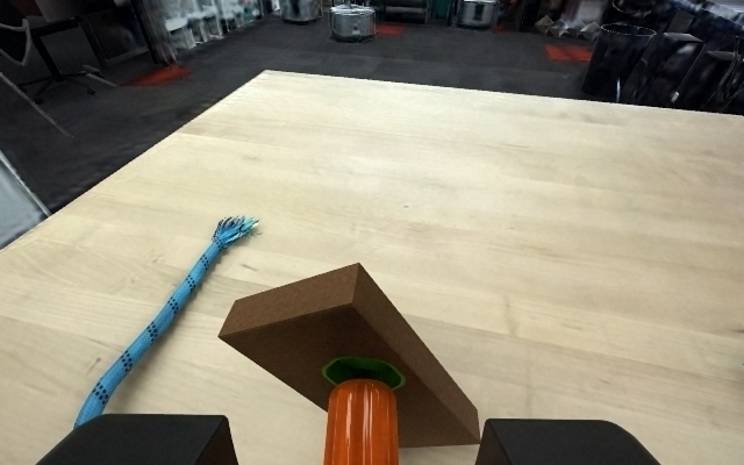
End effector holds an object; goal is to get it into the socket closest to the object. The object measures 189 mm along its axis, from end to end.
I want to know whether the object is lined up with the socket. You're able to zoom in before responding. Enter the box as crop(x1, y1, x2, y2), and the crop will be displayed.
crop(280, 305, 440, 465)
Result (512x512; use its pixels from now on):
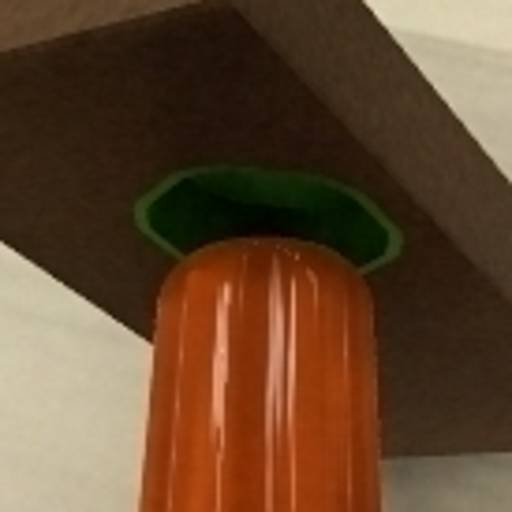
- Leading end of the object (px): (266, 264)
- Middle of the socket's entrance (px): (267, 230)
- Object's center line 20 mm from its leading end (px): (262, 424)
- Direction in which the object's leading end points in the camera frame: [0.01, -0.69, 0.72]
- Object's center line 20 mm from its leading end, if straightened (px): (247, 422)
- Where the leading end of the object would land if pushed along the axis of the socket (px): (269, 242)
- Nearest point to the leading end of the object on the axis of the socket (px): (264, 253)
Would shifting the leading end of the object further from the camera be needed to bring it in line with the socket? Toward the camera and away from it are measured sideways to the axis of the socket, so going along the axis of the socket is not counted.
No
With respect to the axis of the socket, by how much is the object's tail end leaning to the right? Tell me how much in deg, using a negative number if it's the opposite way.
5.5
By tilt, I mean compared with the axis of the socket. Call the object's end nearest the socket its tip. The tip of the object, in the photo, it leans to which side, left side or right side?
left
